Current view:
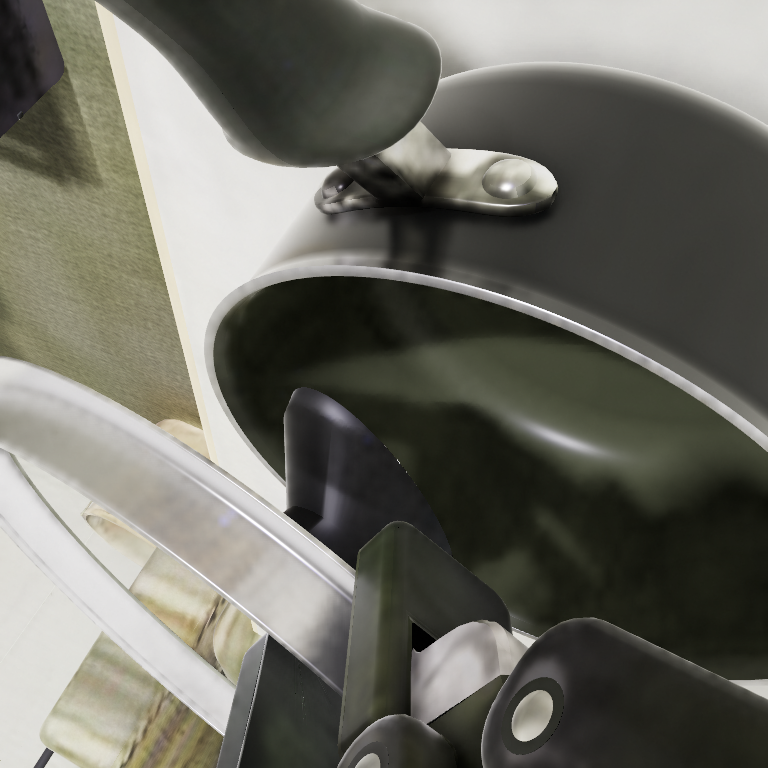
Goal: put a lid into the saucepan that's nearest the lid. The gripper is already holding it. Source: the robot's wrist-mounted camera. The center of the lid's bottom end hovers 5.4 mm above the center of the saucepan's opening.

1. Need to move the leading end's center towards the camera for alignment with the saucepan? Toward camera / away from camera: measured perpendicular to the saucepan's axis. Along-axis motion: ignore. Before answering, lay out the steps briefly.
Leading end at (380, 486), saucepan at (496, 512)
Gap along the axis ≈ 5.4 mm
Pushed straight in, it lands at (390, 466)
Its miss has a component of 8.8 px away from the camera
Scale that way ≈ 1.78 px/mm
Offset = 8.8 / 1.78 = 4.9 mm
Final answer: yes
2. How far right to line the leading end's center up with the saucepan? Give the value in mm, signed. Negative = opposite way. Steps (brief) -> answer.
Leading end at (380, 486), saucepan at (496, 512)
Gap along the axis ≈ 5.4 mm
Pushed straight in, it lands at (390, 466)
Its miss has a component of 114.6 px left
Scale that way ≈ 4.53 px/mm
Offset = 114.6 / 4.53 = 25.3 mm
Final answer: 25.3
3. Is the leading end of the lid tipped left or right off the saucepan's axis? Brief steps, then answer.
Leading end at (380, 486)
50 mm back along its center line: (234, 670)
If it were straight, that would be at (265, 693)
The difference has a component of 37.5 px left
At about 5.05 px/mm, that's 37.5 / 5.05 = 7.4 mm
Its back end leans asin(7.4 / 50) = 9° that way, so its leading end points right
Final answer: right
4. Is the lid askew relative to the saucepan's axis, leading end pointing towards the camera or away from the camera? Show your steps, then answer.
If it were straight, the lid would be seen about 69° from end-on
It's seen about 67° from end-on
Its back end leans 69 - 67 = 2° towards the camera, so its leading end points away from the camera
Final answer: away
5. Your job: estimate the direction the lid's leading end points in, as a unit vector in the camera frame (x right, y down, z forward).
[0.57, -0.67, 0.47]
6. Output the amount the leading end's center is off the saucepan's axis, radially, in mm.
25.8
